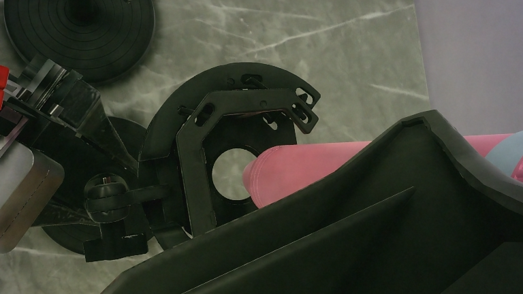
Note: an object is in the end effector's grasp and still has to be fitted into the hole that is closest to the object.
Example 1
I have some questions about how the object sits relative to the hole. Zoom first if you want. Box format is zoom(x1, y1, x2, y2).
zoom(180, 100, 340, 260)
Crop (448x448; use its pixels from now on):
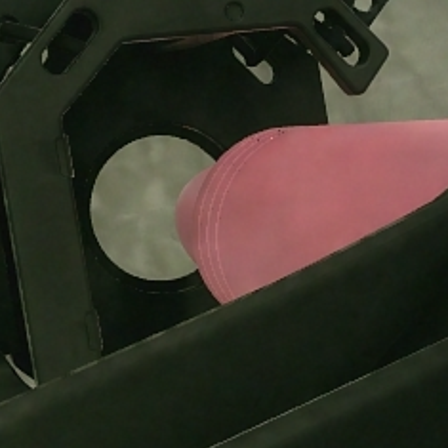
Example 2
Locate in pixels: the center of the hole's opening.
(165, 207)
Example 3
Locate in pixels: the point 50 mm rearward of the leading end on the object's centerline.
(321, 234)
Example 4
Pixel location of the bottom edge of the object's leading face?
(209, 262)
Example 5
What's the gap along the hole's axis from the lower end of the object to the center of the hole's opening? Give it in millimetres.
8.6 mm
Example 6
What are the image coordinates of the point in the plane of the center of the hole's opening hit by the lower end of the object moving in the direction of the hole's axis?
(201, 214)
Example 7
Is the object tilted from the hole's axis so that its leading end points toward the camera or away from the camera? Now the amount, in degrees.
toward, 1°
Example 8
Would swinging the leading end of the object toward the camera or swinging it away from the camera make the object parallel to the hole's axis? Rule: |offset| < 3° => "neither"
neither
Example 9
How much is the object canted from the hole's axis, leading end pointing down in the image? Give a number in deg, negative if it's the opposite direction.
-1
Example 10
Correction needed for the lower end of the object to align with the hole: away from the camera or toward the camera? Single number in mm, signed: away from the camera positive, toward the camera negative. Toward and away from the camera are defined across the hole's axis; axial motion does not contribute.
-7.3
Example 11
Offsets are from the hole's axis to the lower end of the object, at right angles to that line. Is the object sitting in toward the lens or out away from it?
out
